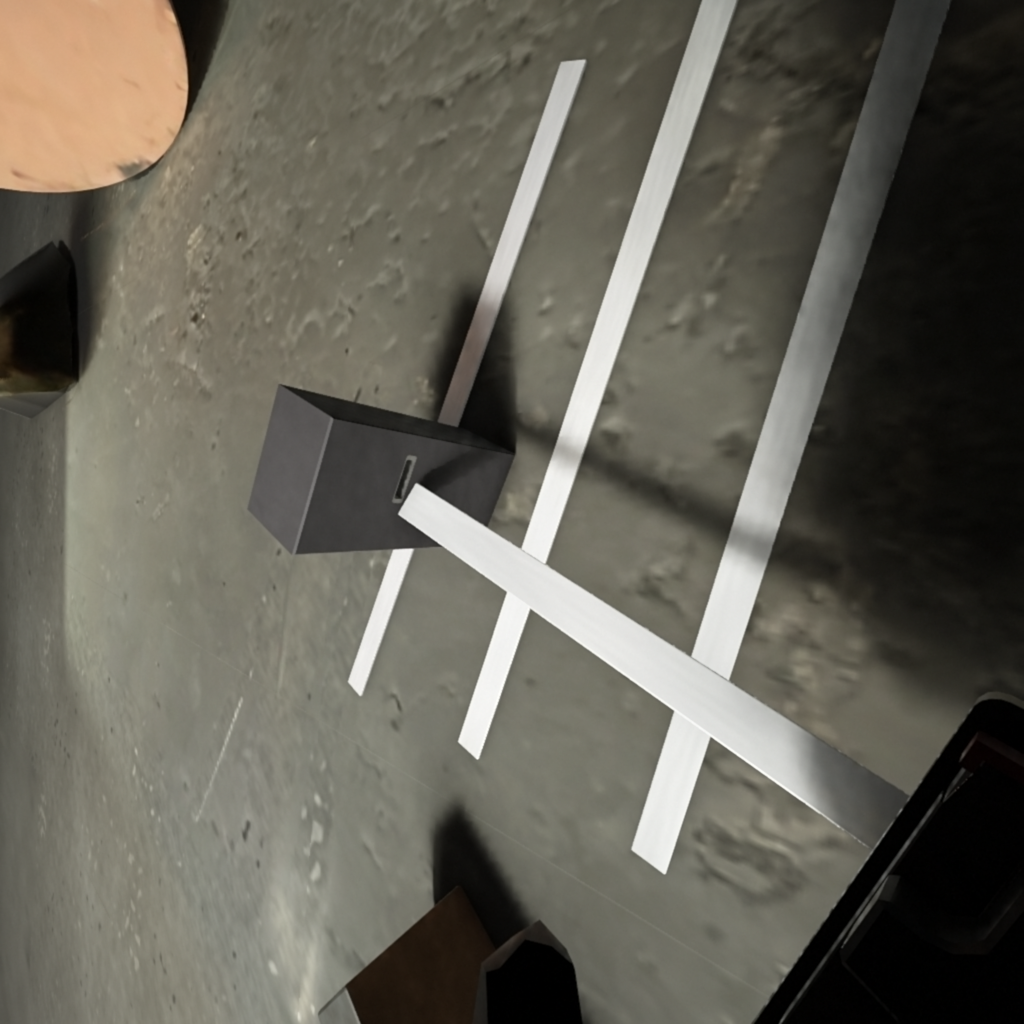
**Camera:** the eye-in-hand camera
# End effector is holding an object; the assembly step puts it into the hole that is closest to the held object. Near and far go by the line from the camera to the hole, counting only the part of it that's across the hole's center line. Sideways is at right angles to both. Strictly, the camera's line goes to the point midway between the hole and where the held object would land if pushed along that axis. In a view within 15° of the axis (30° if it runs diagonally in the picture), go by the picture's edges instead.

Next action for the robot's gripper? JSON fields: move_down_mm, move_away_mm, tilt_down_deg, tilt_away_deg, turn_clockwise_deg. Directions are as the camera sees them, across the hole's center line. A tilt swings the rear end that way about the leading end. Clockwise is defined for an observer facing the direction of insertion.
{"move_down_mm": -5.3, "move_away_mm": -5.7, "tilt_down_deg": 1, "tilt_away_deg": -2, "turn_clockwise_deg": -16}
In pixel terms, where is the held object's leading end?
(408, 499)
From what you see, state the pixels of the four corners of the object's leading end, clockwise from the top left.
(416, 482), (419, 484), (401, 515), (397, 514)
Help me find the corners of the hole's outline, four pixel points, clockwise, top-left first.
(406, 459), (414, 460), (402, 499), (393, 498)
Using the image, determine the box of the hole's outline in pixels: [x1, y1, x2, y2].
[393, 459, 414, 499]
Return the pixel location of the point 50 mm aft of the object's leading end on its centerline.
(501, 561)
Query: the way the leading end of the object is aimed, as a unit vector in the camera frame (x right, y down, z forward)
[-0.74, -0.43, 0.52]
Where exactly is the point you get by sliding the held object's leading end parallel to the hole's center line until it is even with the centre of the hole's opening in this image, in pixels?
(405, 496)
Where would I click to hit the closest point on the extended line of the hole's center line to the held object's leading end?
(407, 482)
